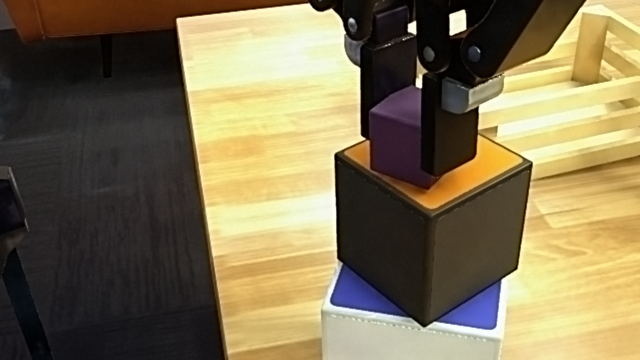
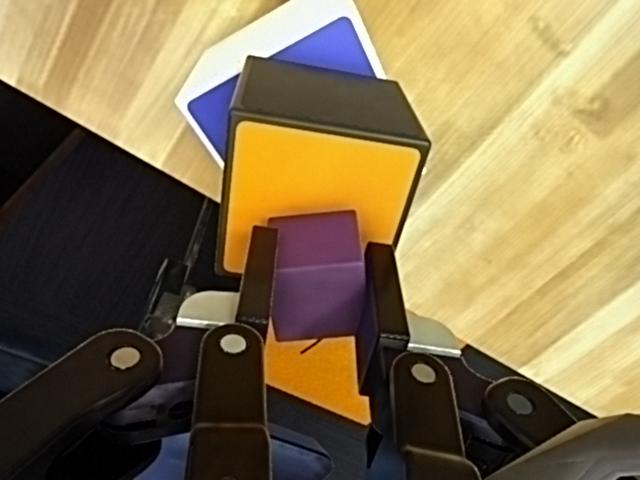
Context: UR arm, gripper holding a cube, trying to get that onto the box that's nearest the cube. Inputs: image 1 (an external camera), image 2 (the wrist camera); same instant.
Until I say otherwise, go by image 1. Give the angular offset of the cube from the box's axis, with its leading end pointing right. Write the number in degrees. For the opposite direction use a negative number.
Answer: 1
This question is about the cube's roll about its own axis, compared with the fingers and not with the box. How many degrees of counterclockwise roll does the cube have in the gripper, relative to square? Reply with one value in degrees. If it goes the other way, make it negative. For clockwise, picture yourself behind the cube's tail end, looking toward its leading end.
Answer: 16
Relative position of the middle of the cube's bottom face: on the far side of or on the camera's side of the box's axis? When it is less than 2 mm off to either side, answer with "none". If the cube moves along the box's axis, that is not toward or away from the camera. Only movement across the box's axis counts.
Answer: camera's side
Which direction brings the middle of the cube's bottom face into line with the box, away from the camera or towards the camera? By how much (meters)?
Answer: 0.0088 m away
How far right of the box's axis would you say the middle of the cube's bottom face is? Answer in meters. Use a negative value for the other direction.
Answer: -0.0059
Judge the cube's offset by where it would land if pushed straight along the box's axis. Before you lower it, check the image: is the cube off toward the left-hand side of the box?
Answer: Yes
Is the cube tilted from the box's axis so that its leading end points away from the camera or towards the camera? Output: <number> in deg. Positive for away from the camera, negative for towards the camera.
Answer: 0
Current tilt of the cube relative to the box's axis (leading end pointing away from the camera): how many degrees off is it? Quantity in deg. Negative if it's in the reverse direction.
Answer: 0
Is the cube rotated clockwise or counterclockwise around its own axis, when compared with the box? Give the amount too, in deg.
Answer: 16 deg counterclockwise
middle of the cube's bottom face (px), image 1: (415, 164)
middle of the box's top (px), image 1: (432, 156)
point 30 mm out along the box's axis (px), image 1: (436, 85)
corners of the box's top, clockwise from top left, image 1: (332, 151), (433, 106), (535, 160), (430, 216)
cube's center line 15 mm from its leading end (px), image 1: (416, 129)
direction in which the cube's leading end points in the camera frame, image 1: [0.05, 0.83, 0.56]
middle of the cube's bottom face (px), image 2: (316, 247)
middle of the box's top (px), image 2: (315, 214)
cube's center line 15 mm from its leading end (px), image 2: (316, 280)
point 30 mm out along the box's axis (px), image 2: (319, 281)
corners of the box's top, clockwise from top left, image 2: (228, 108), (434, 142), (382, 296), (214, 276)
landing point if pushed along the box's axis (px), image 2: (315, 245)
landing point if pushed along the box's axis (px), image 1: (415, 168)
